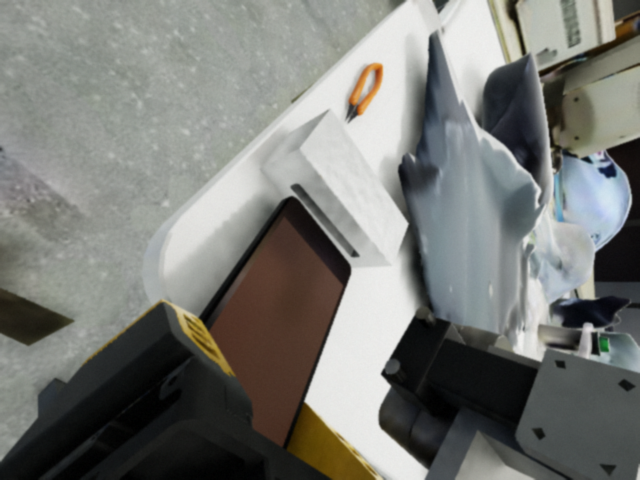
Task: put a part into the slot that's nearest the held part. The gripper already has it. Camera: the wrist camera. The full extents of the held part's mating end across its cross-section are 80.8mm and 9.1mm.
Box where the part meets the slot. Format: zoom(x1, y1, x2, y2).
zoom(190, 130, 530, 470)
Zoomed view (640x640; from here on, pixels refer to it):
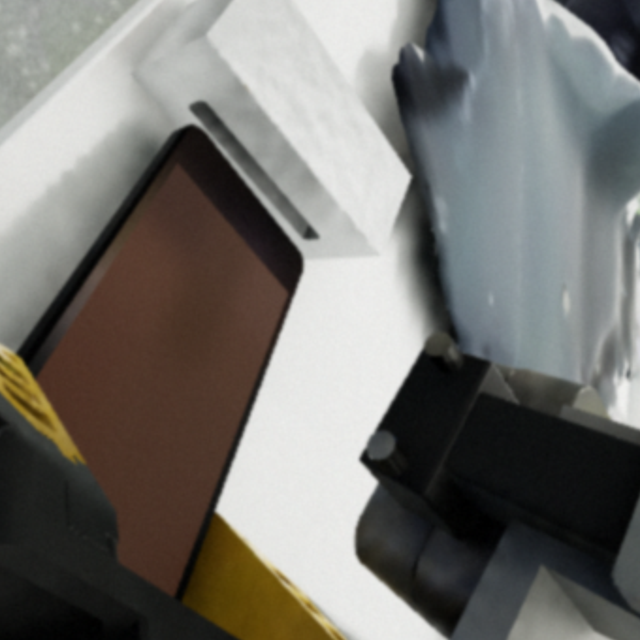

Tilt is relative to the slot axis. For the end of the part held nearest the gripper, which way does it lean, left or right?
right

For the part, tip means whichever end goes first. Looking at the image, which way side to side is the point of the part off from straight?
Left

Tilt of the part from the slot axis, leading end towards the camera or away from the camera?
Away

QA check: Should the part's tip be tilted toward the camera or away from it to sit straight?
The tip should be tilted 9° toward the camera.

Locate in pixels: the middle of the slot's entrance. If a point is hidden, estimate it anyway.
(258, 176)

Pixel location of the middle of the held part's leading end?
(248, 195)

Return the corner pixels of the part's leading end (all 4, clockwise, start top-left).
(184, 129), (200, 121), (305, 254), (288, 257)

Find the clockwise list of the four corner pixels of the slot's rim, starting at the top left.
(186, 105), (203, 99), (322, 239), (304, 240)

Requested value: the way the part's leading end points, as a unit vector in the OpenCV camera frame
[0.35, -0.69, 0.64]

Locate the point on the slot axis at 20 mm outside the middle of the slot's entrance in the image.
(237, 214)

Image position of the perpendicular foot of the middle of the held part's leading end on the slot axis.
(248, 195)

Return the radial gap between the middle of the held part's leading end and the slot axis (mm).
0.3
